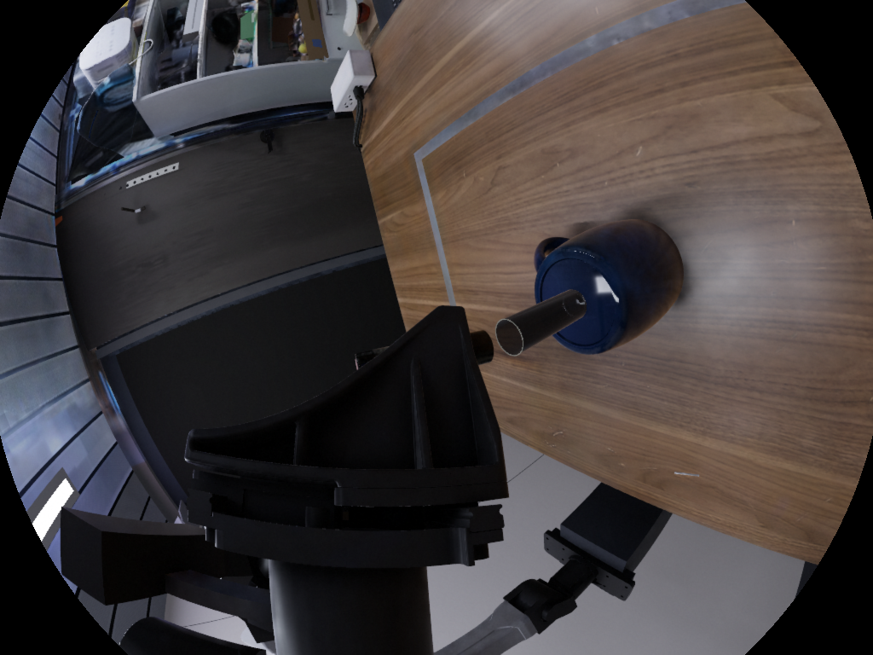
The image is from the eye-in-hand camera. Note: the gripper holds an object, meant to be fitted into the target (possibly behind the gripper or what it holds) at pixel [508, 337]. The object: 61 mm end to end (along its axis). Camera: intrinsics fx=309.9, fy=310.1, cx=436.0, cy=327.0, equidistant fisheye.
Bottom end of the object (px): (486, 346)
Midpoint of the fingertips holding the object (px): (445, 321)
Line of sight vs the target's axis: 52°
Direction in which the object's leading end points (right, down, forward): [0.93, -0.18, 0.31]
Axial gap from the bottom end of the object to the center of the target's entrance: 9.5 mm
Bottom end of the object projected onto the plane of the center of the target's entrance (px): (500, 339)

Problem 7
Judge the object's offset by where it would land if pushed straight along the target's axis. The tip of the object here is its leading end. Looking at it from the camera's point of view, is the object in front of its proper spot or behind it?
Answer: behind

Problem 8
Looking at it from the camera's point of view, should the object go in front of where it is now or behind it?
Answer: front

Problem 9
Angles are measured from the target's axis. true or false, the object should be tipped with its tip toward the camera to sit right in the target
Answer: false

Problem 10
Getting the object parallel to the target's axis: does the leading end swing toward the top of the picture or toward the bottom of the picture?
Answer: Up

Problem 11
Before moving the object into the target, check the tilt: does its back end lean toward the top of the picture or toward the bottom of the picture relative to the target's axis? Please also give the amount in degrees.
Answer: Up, 11°
